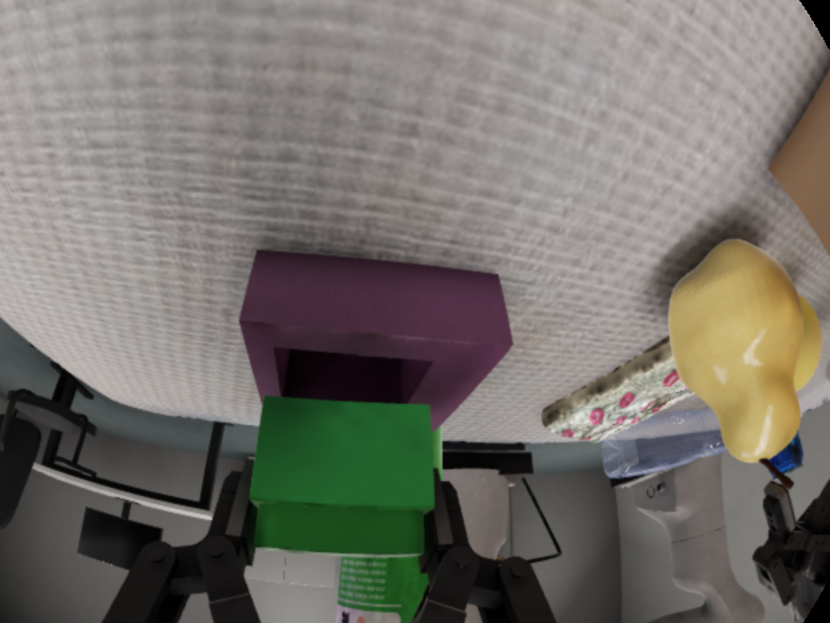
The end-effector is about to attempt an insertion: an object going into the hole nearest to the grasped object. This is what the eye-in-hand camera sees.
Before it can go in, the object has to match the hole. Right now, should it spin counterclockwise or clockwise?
clockwise
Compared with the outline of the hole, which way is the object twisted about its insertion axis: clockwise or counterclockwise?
It's twisted counterclockwise.
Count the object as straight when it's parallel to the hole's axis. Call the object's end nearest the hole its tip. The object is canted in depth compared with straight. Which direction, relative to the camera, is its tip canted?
Away from the camera
